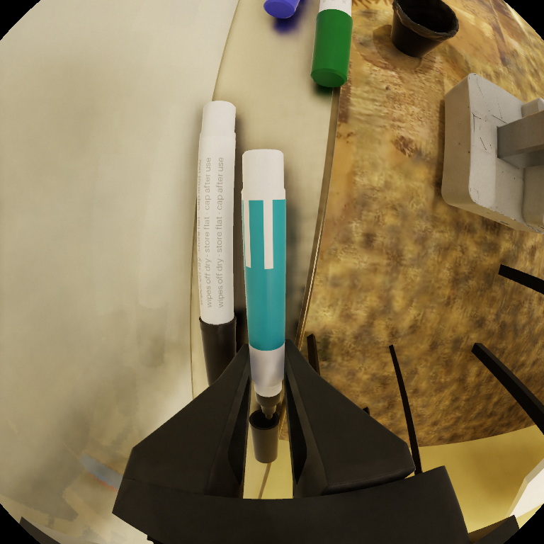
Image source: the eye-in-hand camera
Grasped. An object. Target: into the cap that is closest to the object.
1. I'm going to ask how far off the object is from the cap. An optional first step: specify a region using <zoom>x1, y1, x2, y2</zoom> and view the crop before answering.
<zoom>220, 370, 320, 470</zoom>
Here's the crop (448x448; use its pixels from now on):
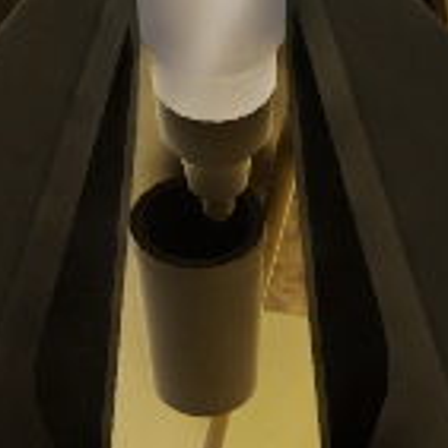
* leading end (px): (218,216)
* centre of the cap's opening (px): (197,219)
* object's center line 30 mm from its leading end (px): (213,58)
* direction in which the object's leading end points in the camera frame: [0.01, 0.94, 0.33]
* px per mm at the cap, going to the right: 7.8
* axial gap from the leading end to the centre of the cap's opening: 3 mm
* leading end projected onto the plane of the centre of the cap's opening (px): (219,230)
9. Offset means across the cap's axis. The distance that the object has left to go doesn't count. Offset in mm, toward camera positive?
2 mm
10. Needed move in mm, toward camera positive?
-2 mm
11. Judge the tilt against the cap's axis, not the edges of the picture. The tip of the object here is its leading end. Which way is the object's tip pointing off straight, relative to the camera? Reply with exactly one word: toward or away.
away
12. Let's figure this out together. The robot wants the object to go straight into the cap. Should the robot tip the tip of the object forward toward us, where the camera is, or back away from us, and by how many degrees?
Forward toward us, 6 degrees.
